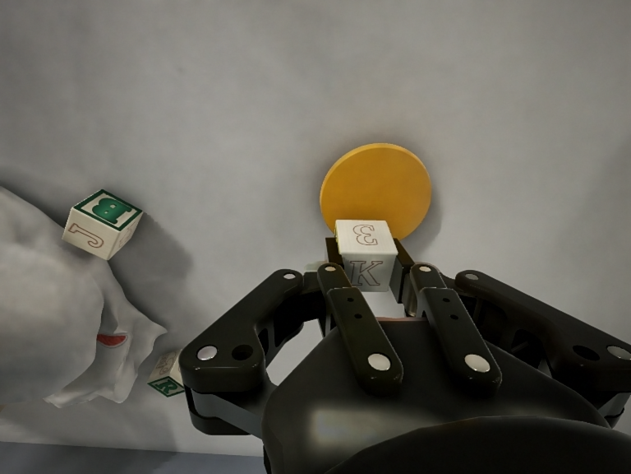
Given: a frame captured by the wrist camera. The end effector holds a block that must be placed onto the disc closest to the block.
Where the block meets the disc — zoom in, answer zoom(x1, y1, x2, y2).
zoom(210, 60, 480, 330)
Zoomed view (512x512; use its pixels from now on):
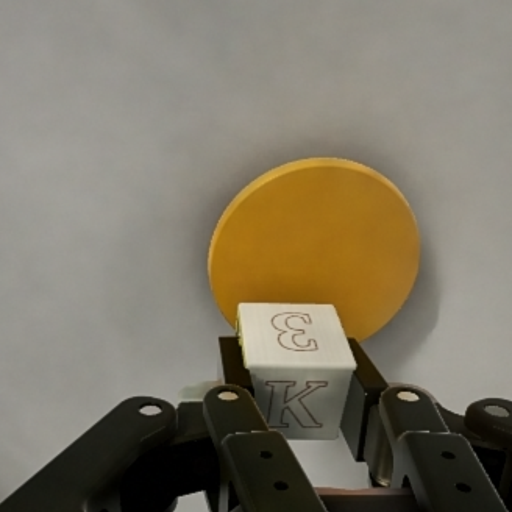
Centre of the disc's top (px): [314, 270]
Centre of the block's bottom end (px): [280, 340]
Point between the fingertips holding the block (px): [283, 367]
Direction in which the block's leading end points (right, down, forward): [-0.02, -0.60, 0.80]
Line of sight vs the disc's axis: 28°
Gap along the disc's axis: 18 mm
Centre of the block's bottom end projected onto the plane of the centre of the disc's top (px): [274, 312]
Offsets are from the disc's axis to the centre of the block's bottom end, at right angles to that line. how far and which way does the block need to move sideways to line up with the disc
17 mm right
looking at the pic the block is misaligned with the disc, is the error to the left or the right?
to the left
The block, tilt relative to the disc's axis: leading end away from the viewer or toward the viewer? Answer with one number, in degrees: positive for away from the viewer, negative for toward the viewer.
-5
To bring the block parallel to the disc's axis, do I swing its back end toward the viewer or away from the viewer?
Toward
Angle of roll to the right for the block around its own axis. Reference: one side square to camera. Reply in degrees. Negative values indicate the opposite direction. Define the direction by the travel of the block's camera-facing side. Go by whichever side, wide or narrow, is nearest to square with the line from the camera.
17
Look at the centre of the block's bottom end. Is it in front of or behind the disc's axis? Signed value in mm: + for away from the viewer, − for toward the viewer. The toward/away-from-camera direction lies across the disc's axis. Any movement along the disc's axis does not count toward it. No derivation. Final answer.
11
